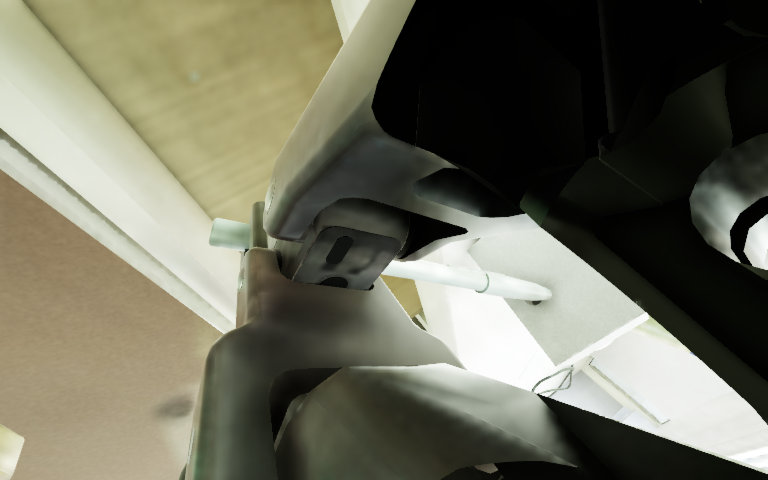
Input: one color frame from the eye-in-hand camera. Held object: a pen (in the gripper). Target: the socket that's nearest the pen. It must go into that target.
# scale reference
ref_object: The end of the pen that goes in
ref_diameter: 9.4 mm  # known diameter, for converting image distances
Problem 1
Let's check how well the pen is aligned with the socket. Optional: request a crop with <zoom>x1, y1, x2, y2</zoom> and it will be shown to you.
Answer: <zoom>490, 230, 600, 340</zoom>
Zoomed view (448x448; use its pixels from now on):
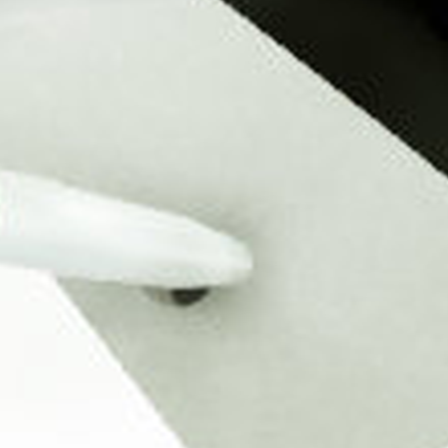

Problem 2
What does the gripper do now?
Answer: Tilt the pen's tail end 9° toward the top of the picture and 15° nearer to the camera, pivoting on its leading end. Shift the pen 4 mm toward the bottom of the picture and 6 mm further from the camera. Then push it straight in.
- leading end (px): (229, 261)
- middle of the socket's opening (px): (173, 268)
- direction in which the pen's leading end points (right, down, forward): [0.86, 0.20, 0.47]
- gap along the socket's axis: 2 mm
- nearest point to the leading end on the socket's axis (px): (168, 267)
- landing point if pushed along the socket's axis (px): (233, 263)
